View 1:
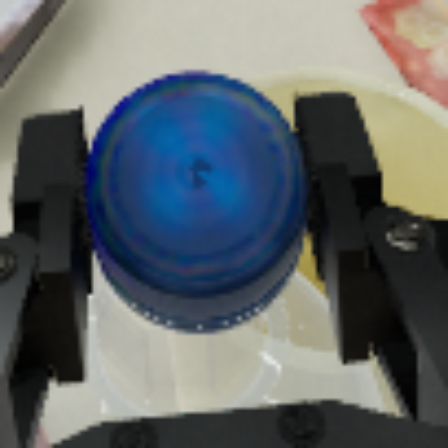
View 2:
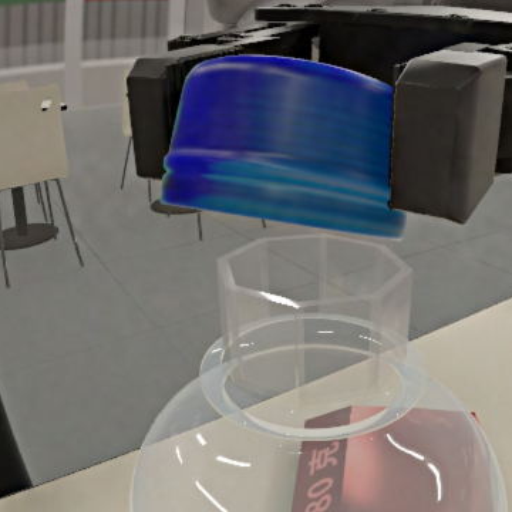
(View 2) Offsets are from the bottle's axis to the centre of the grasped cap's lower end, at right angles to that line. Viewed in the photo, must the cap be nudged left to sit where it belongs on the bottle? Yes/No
No
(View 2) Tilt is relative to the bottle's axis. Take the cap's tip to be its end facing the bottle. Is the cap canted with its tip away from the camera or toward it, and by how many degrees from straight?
Tip toward the camera, 17°
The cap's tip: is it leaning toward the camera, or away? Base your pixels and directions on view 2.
toward
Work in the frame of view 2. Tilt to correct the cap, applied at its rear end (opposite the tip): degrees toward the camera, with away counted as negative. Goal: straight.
17°
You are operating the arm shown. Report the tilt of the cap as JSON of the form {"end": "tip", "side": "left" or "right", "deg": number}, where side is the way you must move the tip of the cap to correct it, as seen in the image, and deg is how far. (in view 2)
{"end": "tip", "side": "right", "deg": 9}
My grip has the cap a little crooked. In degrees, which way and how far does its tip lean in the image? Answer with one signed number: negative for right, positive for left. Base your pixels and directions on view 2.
9°
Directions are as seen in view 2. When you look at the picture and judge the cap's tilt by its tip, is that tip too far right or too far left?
The tip is too far left.
